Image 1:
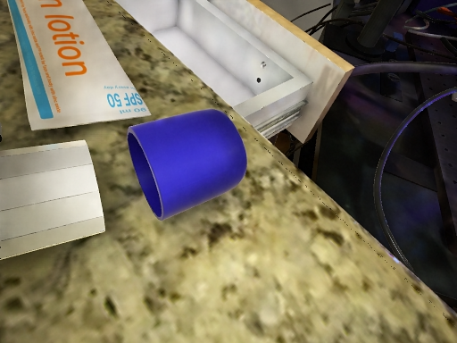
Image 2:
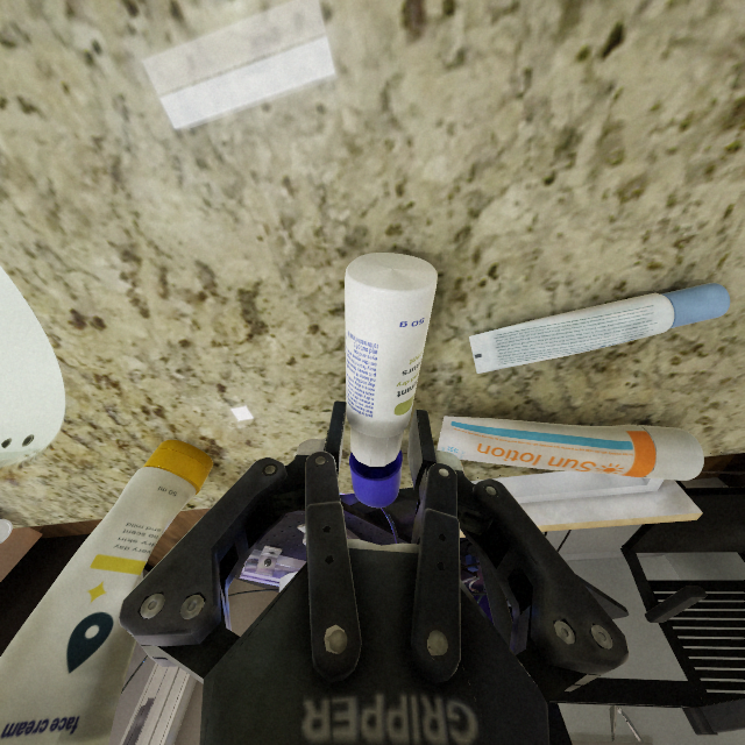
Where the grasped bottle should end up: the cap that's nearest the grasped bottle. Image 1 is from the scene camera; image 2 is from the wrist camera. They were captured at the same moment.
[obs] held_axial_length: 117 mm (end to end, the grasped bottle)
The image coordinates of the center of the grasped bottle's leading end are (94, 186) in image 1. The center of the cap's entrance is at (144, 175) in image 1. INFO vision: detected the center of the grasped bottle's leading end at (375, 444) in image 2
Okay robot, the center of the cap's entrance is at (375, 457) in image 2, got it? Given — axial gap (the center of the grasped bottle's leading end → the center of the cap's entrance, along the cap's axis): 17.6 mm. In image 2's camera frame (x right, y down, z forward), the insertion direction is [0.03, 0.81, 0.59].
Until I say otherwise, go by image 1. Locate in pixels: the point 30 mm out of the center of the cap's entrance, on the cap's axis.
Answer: (58, 204)
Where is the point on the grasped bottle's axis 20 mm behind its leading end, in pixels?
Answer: (26, 200)
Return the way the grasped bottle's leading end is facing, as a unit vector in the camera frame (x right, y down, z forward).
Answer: [0.87, -0.20, 0.46]
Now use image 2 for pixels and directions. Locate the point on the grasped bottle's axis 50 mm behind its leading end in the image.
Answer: (380, 391)
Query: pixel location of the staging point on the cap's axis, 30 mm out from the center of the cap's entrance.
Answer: (375, 427)
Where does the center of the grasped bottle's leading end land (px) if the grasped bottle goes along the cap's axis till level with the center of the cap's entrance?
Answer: (375, 461)
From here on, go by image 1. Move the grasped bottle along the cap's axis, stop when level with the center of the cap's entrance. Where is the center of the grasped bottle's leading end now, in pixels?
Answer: (143, 170)
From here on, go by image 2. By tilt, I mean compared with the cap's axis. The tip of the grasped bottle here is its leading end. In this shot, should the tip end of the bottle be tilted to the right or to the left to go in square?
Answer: It should be tilted to the right.
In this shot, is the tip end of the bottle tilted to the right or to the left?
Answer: It's tilted to the left.
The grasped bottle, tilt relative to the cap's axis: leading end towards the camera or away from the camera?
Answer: Away
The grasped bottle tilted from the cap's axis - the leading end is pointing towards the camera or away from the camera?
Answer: Away
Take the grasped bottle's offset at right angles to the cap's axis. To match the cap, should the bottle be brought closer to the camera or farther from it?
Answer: Farther
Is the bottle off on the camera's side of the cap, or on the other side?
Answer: the camera's side
